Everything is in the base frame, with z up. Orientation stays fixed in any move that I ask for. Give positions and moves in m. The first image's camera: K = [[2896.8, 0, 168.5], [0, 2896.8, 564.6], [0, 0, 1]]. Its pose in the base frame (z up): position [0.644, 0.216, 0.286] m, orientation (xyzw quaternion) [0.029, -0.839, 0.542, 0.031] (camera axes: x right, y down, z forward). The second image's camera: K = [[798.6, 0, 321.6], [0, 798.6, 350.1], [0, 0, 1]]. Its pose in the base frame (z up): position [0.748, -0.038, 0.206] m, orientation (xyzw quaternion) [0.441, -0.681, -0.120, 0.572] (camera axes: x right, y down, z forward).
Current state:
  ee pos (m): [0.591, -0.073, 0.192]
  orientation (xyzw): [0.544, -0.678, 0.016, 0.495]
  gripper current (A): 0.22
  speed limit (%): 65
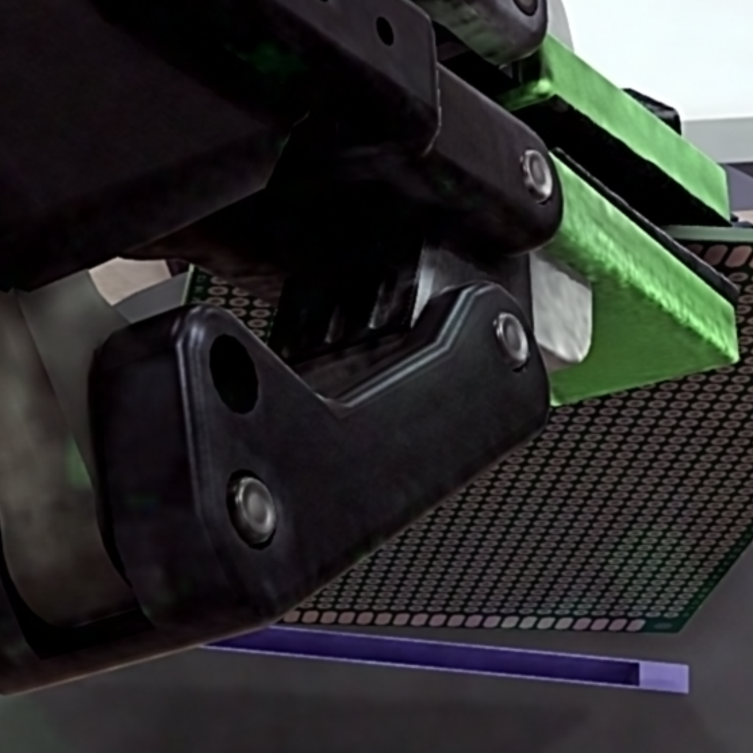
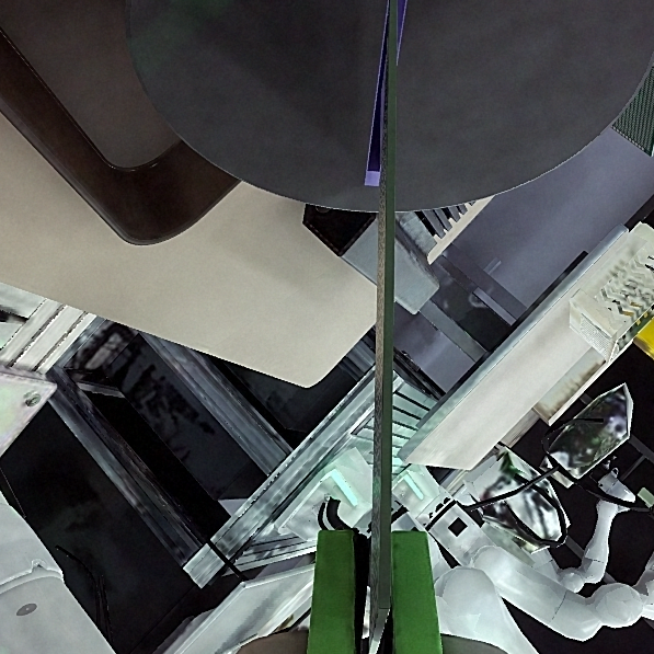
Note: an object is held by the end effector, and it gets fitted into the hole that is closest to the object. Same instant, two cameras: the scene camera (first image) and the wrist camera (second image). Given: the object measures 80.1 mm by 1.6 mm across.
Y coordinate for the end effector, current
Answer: -0.073 m
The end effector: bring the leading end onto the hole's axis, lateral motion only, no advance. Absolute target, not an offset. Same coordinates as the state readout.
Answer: [0.594, -0.073, 0.192]
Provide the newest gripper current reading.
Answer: 0.22 A
